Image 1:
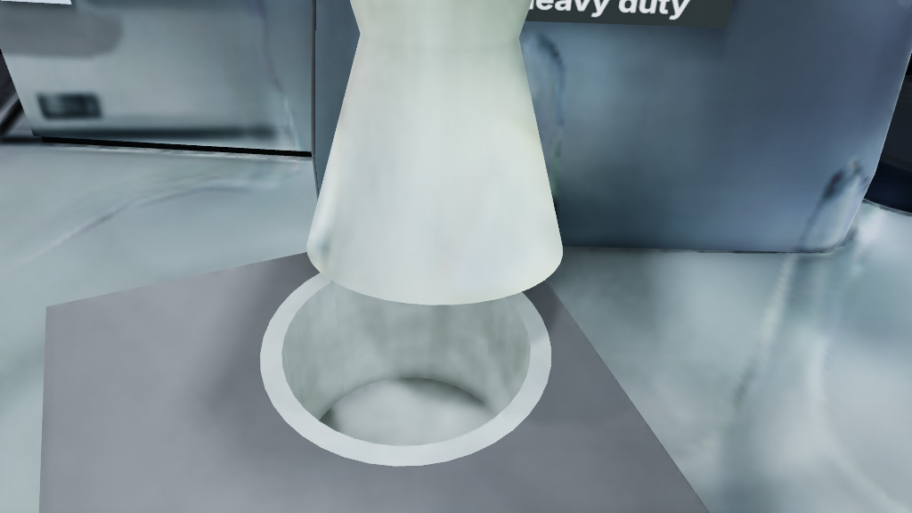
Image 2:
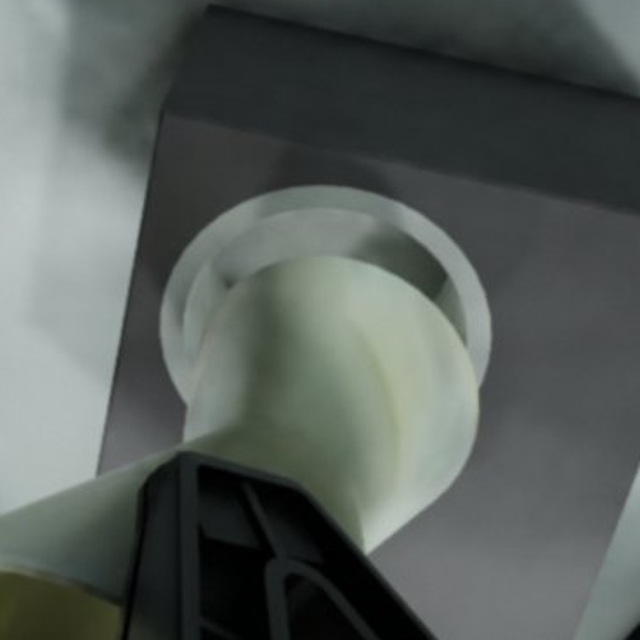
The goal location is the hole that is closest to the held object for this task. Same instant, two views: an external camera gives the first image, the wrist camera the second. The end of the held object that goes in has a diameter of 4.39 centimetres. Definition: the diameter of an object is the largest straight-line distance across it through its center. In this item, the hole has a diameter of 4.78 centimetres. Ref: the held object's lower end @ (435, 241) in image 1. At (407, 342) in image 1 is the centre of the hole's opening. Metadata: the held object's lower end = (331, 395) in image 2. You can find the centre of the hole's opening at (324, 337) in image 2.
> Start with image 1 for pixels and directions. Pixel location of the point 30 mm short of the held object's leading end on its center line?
(439, 67)
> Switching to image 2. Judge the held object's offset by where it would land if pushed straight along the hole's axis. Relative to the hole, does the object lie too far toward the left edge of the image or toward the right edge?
It lies too far toward the right edge.
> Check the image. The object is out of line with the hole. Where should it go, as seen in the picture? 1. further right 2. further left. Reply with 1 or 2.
2
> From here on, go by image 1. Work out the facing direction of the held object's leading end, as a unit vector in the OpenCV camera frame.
[-0.03, 0.89, 0.45]
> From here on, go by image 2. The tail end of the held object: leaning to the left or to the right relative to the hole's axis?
Left
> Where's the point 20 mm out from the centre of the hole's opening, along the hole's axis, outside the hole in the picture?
(318, 402)
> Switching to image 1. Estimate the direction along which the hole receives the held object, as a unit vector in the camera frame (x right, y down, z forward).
[-0.03, 0.76, 0.64]
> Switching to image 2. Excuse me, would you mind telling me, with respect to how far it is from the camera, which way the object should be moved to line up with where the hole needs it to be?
Farther from the camera
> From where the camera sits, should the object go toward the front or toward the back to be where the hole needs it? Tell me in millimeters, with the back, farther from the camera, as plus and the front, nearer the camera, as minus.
+4.7 mm
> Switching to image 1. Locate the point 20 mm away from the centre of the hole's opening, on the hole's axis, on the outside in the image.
(406, 264)
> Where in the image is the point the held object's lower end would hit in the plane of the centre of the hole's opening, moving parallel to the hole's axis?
(433, 340)
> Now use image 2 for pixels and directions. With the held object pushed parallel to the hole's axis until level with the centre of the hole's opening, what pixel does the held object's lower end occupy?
(337, 313)
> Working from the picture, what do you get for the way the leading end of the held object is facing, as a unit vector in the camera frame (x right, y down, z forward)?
[0.28, -0.26, 0.93]
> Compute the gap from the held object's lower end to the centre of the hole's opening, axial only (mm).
25.0 mm
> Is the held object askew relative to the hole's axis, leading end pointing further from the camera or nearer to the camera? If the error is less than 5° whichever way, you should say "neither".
Further
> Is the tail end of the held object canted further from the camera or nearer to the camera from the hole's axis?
Nearer
